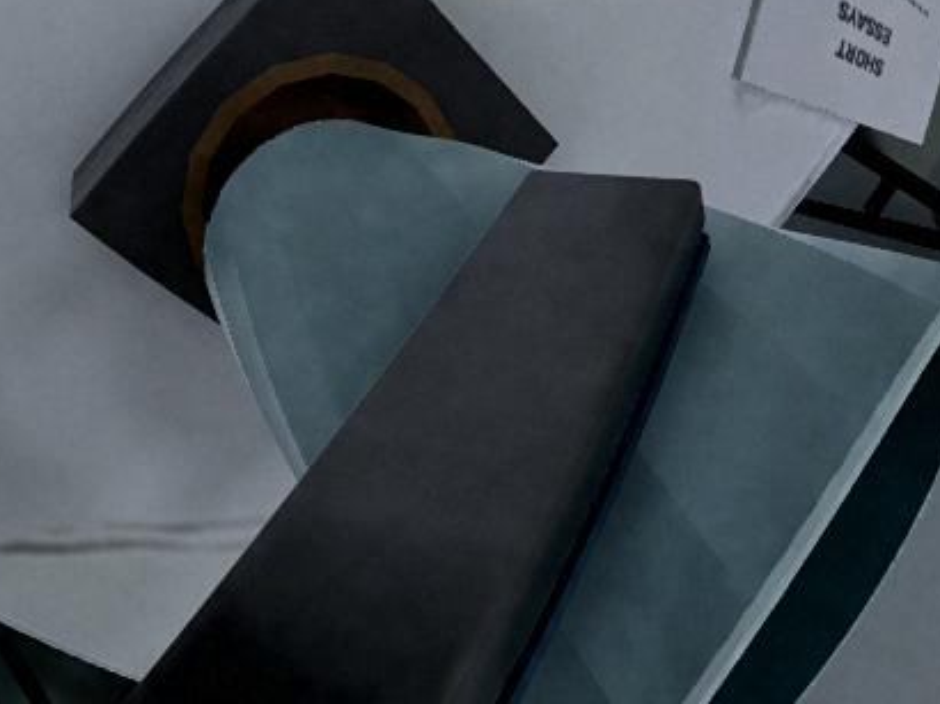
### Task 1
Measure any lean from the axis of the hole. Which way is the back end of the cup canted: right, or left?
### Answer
It's canted right.
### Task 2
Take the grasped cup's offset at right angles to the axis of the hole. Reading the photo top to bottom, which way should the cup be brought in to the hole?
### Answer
Toward the bottom
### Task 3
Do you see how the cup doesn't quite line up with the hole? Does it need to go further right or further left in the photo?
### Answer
It needs to go further right.
